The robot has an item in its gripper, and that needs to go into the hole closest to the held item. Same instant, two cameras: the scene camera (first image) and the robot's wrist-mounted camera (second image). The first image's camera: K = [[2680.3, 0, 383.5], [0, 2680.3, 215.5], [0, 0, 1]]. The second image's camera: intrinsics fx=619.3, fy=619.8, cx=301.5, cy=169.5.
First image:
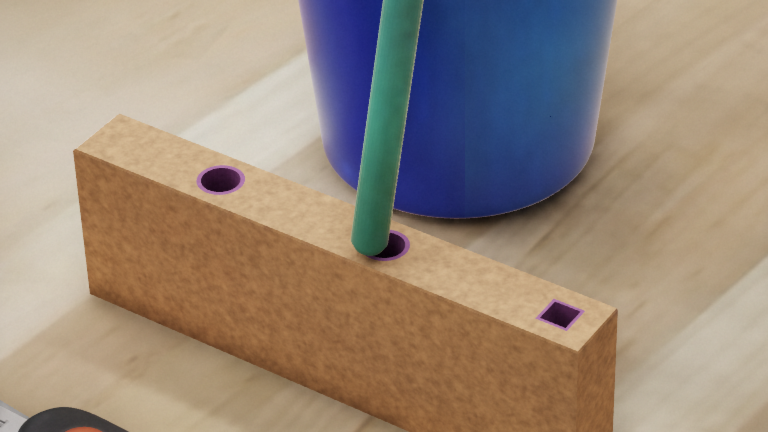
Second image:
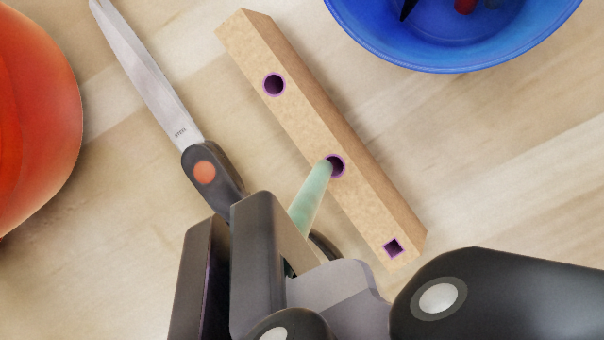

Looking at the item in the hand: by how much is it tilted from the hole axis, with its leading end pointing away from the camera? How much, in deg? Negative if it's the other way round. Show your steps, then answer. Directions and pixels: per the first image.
If it were straight, the item would be seen about 51° from end-on
It's seen about 54° from end-on
Its tail end leans 54 - 51 = 3° away from the camera, so its leading end points towards the camera
=> -3
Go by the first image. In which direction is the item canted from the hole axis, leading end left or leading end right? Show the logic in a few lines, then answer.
Leading end at (368, 247)
50 mm back along its center line: (398, 30)
If it were straight, that would be at (361, 36)
The difference has a component of 37.6 px right
At about 5.42 px/mm, that's 37.6 / 5.42 = 6.9 mm
Its tail end leans asin(6.9 / 50) = 8° that way, so its leading end points left
=> Left
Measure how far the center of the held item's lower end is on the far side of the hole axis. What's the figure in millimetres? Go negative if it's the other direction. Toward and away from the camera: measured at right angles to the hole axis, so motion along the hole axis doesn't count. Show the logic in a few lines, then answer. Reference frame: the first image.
The first image: leading end at (368, 247), hole at (384, 245)
The second image: leading end at (323, 167), hole at (333, 166)
Let g be the gap along the axis, d the offset away from the first image's camera, and s the offset to the right in the first image
s ≈ -3.2 mm
In the first image it looks -0.4 mm out along the axis: 0.78 g + 0.63 d = -0.4
In the second image it looks 3.4 mm out along the axis: 0.25 g - 0.79 d - 0.57 s = 3.4
Solving: g = 0.9 mm, d = -1.7 mm
=> -1.7
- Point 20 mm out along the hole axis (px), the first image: (382, 163)
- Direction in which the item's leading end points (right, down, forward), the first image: [-0.12, 0.81, 0.57]
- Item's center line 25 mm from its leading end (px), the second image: (318, 178)
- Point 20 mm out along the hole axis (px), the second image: (322, 174)
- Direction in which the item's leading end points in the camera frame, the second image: [0.11, -0.15, 0.98]
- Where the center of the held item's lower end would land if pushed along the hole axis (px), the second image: (324, 167)
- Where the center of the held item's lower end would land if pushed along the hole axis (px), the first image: (368, 251)
